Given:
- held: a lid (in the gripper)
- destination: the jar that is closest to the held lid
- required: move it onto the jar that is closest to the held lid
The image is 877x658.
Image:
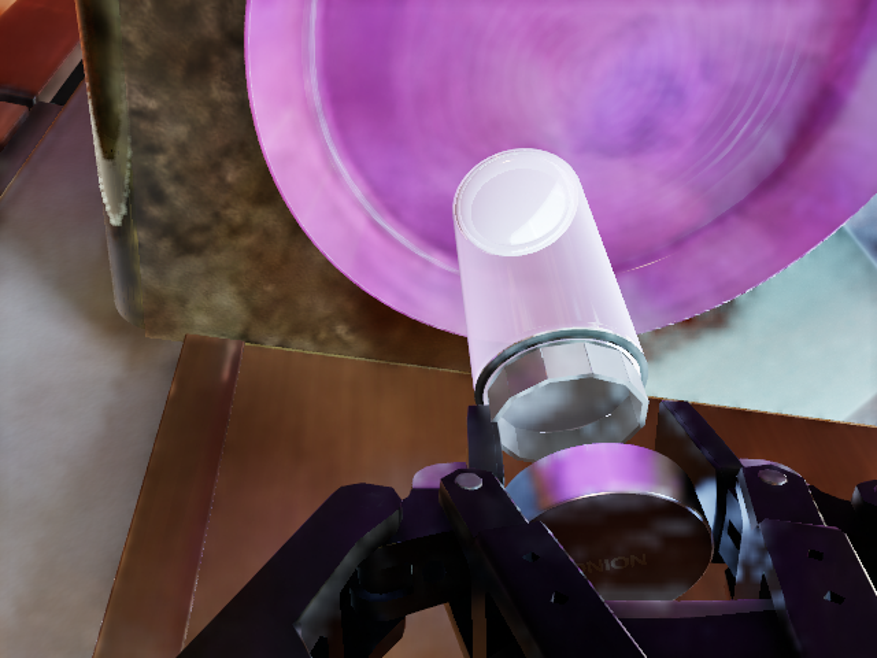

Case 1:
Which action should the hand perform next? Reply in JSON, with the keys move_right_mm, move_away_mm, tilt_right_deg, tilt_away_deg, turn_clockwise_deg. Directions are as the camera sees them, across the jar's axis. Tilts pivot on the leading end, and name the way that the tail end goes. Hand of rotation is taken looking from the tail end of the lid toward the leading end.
{"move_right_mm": -0.6, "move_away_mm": -4.4, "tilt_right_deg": 0, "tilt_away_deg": 13, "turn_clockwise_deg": 0}
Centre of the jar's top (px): [569, 423]
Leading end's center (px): [593, 513]
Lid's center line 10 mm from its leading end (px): [603, 552]
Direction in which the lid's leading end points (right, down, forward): [0.00, -0.57, 0.82]
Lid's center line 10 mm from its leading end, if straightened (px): [604, 557]
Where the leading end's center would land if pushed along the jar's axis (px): [574, 432]
